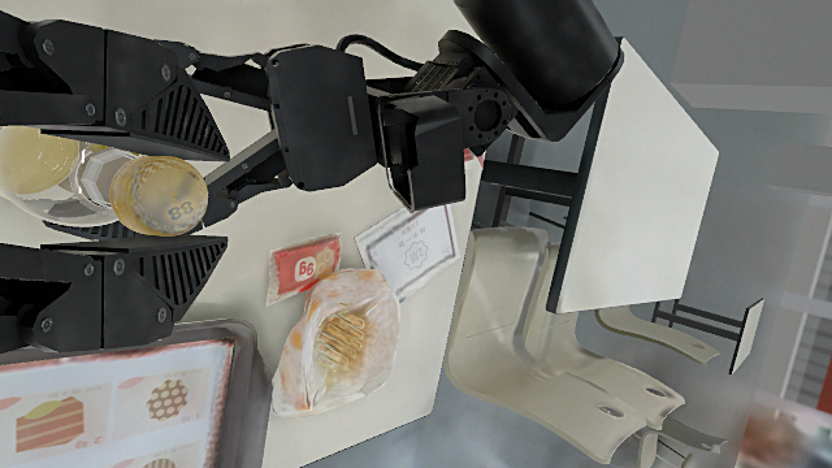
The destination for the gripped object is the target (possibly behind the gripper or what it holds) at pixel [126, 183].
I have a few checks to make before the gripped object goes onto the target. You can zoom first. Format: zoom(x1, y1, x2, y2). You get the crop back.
zoom(50, 70, 230, 250)
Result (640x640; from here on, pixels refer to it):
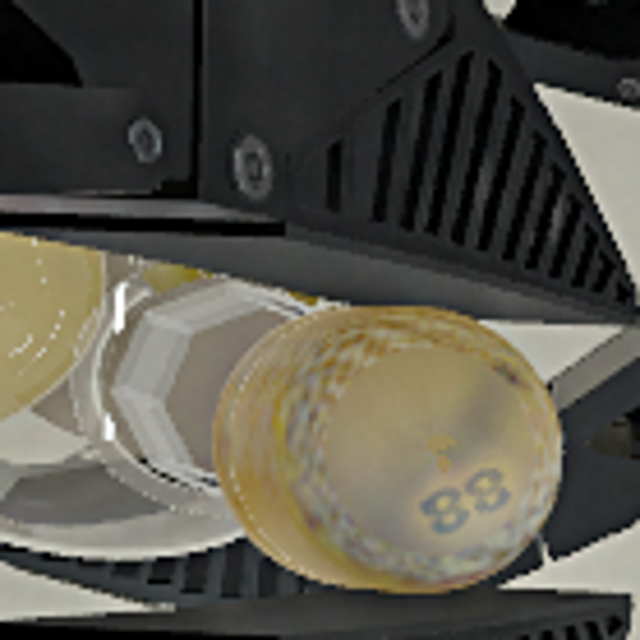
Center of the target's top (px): (273, 404)
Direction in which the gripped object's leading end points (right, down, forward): [-0.78, -0.07, 0.62]
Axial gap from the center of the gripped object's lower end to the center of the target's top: 17.5 mm
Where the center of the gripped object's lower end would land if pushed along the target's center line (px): (300, 425)
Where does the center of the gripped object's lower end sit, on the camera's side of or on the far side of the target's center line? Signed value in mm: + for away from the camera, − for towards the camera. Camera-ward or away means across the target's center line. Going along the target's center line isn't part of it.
3.6
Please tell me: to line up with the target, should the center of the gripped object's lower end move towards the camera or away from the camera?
Towards
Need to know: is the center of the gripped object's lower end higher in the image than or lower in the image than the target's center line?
Lower
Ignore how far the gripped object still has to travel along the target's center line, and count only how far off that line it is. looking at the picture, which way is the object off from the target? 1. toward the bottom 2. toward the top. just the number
1
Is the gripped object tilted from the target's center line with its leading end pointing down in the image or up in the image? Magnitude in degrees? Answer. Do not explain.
Down, 7.3°
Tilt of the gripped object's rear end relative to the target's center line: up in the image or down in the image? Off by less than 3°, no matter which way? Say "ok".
Up
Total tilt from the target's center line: 7.3°
